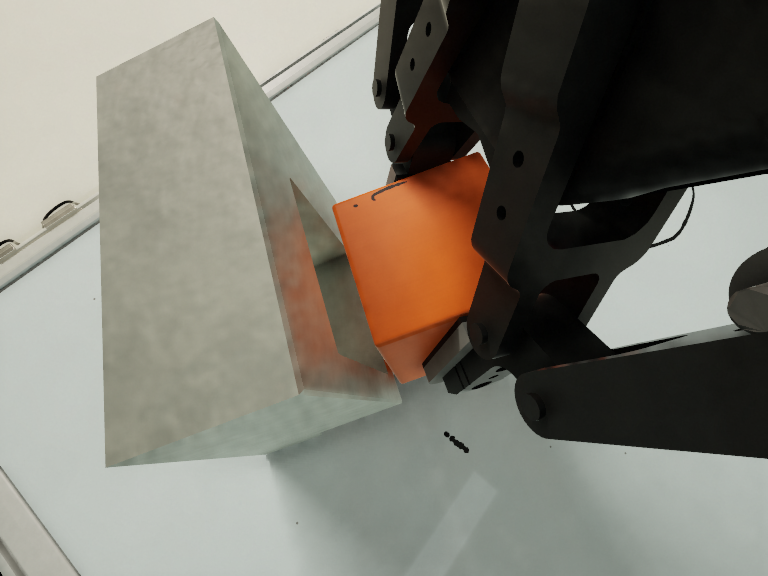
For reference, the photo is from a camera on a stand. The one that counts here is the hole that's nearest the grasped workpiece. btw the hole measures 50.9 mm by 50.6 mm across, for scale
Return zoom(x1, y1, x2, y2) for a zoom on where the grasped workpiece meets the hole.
zoom(120, 30, 550, 460)
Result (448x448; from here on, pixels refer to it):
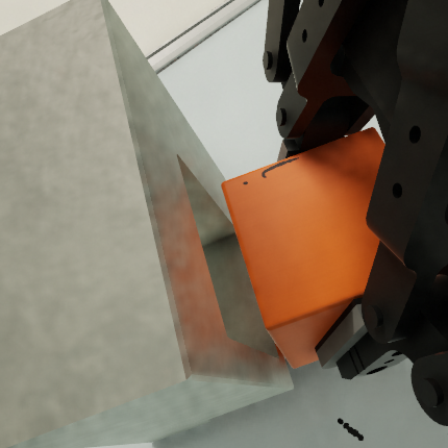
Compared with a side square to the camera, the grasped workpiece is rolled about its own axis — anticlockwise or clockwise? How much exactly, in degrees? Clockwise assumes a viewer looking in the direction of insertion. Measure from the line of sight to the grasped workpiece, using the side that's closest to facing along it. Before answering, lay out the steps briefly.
Across its leading end, its midline runs from (239, 225) to (281, 354)
Square to the camera, that would run from (233, 213) to (284, 354)
So it's rolled about 26° clockwise
Answer: 26° clockwise
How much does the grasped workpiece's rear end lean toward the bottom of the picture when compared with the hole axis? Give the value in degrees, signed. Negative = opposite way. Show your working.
Leading end at (258, 283)
30 mm back along its center line: (343, 252)
If it were straight, that would be at (343, 250)
The difference has a component of 2.9 px toward the bottom of the picture
At about 3.05 px/mm, that's 2.9 / 3.05 = 1.0 mm
Its rear end leans asin(1.0 / 30) = 2° that way, so its leading end points toward the top of the picture
Answer: 2
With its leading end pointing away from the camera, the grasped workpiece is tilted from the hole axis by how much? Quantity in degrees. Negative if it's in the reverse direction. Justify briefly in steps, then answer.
If it were straight, the grasped workpiece would be seen about 81° from end-on
It's seen about 86° from end-on
Its rear end leans 86 - 81 = 5° further from the camera, so its leading end points nearer to the camera
Answer: -5
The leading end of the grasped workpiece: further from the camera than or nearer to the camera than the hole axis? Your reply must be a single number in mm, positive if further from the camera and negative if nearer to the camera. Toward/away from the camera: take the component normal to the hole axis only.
14.3
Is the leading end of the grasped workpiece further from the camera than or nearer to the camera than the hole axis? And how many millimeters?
14.3 mm further
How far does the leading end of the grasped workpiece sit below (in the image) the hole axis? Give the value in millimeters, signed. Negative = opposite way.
7.2
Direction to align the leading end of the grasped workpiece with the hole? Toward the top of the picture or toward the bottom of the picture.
Up
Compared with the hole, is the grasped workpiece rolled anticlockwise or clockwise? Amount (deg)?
6° clockwise
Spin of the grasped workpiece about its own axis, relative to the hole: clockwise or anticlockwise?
Clockwise
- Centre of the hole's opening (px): (234, 268)
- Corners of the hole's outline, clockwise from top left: (175, 151), (238, 231), (279, 359), (227, 337)
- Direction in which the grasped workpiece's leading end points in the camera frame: [-0.94, 0.34, 0.02]
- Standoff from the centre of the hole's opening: 2.8 mm
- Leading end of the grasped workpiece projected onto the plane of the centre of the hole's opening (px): (251, 286)
